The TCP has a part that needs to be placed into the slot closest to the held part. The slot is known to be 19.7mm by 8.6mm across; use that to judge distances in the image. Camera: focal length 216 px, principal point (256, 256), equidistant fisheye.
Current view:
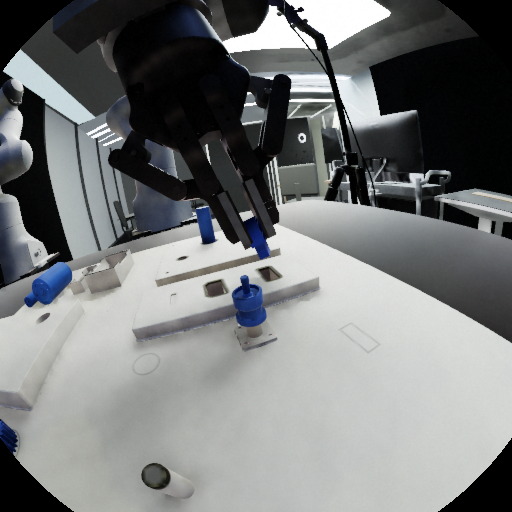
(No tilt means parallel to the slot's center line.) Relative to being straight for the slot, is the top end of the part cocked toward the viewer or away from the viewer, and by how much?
Away from the viewer, 9°
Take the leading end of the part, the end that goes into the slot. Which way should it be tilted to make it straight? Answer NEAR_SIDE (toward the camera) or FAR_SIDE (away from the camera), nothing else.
FAR_SIDE
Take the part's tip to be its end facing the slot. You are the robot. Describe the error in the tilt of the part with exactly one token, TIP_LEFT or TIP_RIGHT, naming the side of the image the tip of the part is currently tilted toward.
TIP_RIGHT
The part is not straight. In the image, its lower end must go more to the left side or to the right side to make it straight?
left
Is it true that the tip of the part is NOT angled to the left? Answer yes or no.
yes
